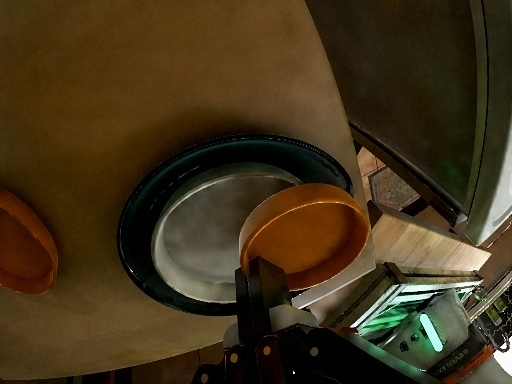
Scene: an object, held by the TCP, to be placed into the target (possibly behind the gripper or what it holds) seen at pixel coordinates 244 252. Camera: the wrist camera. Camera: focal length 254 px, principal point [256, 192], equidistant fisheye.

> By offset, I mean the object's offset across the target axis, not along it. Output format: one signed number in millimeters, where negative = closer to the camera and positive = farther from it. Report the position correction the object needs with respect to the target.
8.7
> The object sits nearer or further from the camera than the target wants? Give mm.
Nearer, 8.7 mm.
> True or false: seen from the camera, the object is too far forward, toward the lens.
True
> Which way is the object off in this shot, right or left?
It's off to the right.
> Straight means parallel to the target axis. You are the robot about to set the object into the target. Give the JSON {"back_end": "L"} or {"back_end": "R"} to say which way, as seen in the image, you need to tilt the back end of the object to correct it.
{"back_end": "R"}
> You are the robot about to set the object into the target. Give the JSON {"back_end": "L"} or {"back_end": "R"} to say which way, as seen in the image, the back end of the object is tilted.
{"back_end": "L"}
